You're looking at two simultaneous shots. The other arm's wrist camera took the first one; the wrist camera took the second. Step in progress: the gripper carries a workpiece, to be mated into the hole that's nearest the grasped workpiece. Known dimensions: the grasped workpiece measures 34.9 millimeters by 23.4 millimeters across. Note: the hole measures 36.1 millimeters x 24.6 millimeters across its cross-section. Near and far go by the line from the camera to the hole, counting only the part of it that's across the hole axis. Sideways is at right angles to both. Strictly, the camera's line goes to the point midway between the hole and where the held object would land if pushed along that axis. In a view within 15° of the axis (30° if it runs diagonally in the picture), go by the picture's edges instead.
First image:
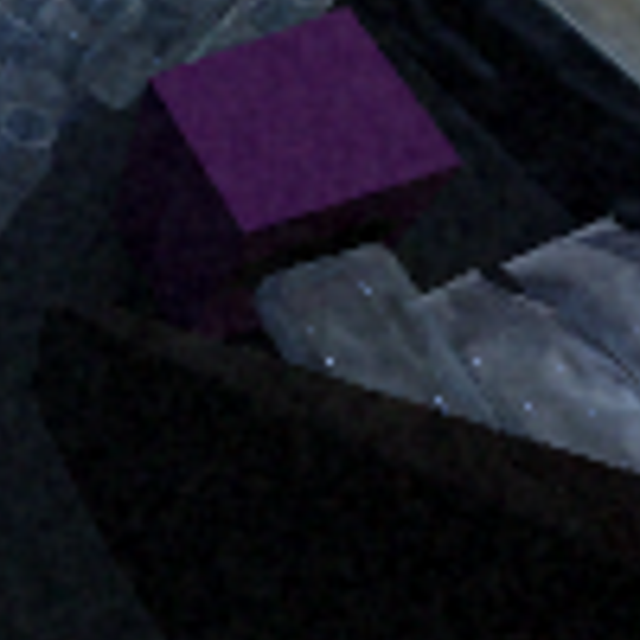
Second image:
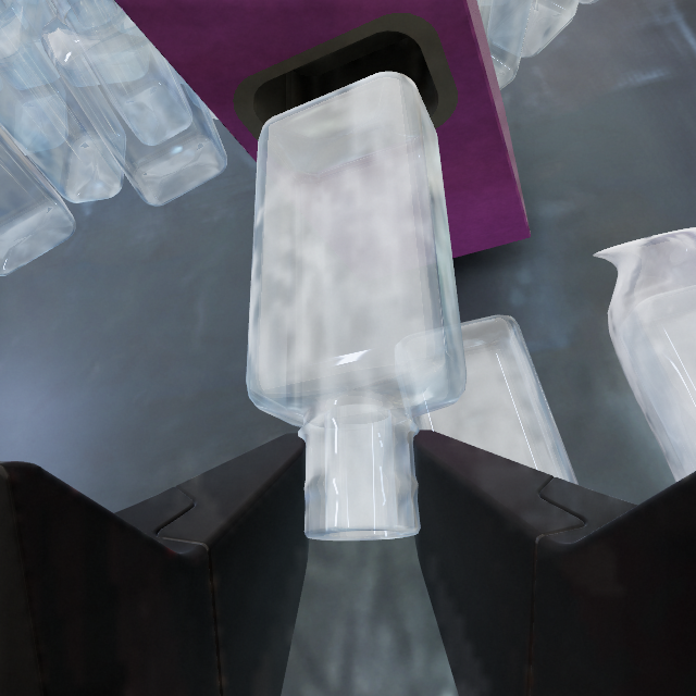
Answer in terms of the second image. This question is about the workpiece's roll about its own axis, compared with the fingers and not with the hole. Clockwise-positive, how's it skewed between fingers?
-25.0°
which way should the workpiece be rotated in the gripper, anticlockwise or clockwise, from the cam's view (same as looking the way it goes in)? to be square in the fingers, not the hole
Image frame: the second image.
clockwise
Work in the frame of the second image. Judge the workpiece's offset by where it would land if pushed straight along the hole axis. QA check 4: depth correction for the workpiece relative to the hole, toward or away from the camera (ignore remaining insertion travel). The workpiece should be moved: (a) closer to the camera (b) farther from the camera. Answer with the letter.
a
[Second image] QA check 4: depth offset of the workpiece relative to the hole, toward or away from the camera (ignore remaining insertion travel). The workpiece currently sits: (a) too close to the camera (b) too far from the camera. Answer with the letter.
b
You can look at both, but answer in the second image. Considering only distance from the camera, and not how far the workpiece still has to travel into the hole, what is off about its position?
It is too far from the camera
